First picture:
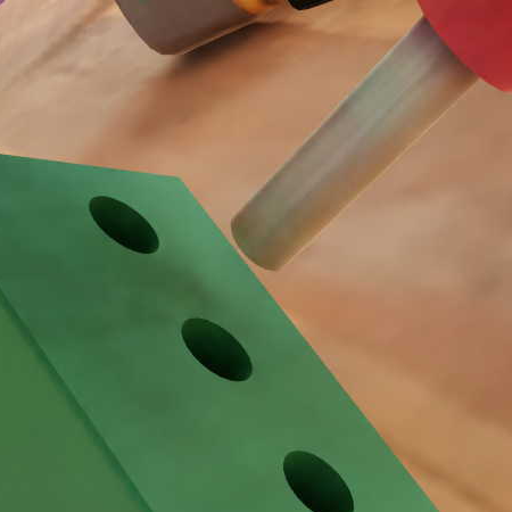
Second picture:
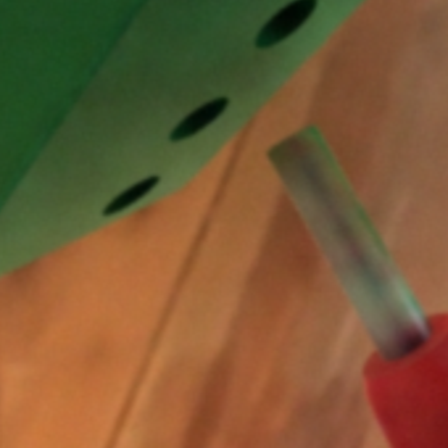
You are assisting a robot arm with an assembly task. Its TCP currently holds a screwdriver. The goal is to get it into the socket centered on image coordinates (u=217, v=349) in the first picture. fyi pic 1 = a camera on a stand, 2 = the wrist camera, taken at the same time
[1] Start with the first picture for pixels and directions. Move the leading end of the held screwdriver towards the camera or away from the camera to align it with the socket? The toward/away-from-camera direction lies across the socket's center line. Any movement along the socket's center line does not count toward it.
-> Towards
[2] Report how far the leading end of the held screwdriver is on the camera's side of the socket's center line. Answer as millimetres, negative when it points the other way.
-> -7
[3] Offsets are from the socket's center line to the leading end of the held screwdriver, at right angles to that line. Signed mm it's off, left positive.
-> 4 mm
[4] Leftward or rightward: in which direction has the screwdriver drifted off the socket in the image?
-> Leftward
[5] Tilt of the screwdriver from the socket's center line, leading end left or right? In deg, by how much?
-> 5° left
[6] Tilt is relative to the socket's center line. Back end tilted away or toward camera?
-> toward
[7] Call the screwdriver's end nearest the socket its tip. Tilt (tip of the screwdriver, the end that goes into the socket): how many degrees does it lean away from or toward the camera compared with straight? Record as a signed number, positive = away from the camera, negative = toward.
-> 8°
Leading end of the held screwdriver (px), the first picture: [257, 243]
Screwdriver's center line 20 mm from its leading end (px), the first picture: [382, 116]
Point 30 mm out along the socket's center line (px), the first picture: [396, 135]
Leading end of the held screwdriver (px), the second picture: [290, 139]
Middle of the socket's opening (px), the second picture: [200, 119]
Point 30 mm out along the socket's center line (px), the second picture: [341, 296]
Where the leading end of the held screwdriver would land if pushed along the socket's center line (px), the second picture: [246, 83]
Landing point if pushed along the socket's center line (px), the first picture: [208, 304]
